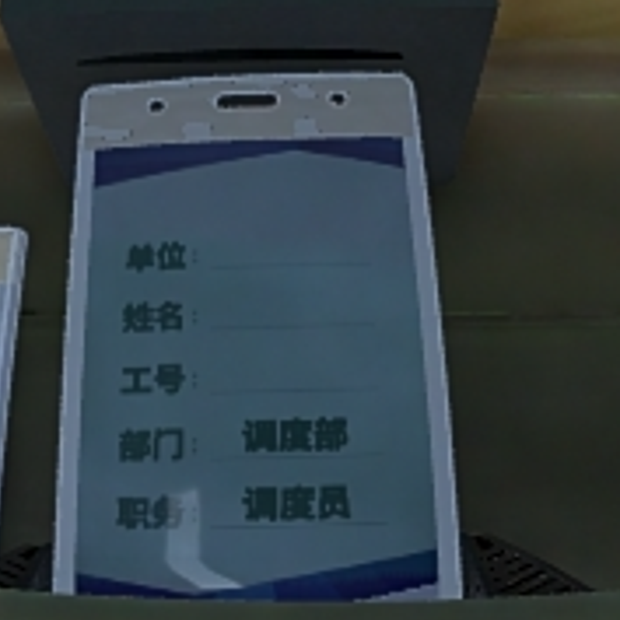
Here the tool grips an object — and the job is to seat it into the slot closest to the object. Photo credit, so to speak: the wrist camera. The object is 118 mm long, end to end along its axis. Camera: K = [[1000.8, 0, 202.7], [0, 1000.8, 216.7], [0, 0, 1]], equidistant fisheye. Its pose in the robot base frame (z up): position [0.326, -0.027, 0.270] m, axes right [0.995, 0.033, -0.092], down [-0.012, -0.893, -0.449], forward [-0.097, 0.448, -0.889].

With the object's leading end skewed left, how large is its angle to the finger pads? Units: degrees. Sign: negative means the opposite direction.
0.0

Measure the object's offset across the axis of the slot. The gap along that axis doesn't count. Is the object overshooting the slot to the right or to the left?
right

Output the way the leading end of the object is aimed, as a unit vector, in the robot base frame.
[-0.03, 1.00, -0.01]

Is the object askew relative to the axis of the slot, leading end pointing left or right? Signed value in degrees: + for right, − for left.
-1.8

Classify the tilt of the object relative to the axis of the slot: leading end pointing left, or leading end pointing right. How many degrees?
Left, 1.8°

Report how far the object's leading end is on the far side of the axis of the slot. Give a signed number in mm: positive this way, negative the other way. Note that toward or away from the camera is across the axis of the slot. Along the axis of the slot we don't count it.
0

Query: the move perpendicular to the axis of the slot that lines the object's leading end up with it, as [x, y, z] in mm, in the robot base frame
[-2.0, 0.0, -0.2]

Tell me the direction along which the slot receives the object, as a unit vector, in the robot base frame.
[0.00, 1.00, 0.00]
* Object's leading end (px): (246, 77)
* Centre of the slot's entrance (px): (238, 54)
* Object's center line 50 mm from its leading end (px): (251, 282)
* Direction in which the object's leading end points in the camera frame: [0.00, -0.89, 0.46]
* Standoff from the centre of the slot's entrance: 6 mm
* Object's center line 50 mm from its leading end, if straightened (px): (243, 284)
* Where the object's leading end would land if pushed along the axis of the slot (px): (246, 54)
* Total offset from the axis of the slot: 2 mm
